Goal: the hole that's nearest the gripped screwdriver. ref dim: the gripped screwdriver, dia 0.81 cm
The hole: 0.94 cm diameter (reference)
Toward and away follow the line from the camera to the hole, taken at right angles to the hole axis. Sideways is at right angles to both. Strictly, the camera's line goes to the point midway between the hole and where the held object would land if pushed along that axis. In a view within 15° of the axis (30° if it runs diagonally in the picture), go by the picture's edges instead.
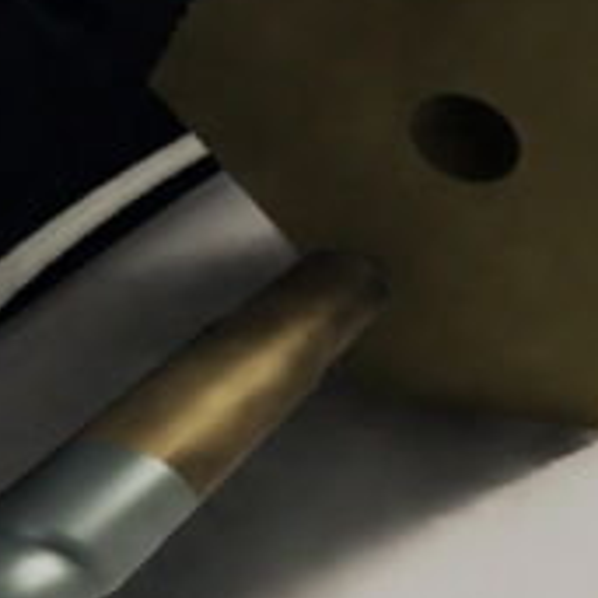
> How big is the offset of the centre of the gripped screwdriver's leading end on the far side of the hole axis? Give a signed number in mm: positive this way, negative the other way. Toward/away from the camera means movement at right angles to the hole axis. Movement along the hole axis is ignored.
+9
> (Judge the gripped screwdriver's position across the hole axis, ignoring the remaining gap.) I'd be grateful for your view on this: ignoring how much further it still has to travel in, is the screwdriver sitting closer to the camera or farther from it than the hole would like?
farther
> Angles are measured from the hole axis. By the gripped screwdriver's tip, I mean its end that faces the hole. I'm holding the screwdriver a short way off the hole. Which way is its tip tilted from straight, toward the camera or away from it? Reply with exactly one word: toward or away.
toward
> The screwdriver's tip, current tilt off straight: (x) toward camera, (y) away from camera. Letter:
x
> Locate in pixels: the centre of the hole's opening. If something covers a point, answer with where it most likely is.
(465, 139)
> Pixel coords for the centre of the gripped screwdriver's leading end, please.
(357, 270)
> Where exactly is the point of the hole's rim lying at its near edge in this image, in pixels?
(497, 110)
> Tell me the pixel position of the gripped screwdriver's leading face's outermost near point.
(379, 250)
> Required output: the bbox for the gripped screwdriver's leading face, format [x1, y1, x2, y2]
[311, 238, 402, 300]
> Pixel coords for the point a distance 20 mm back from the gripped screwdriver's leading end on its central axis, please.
(88, 516)
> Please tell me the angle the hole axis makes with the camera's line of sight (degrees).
46 deg
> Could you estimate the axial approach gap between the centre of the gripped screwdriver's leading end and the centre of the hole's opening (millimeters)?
8 mm
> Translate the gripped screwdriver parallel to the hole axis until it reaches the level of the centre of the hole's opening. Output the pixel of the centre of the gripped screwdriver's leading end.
(424, 208)
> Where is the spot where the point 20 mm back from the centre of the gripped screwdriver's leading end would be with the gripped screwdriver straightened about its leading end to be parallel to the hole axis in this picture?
(97, 507)
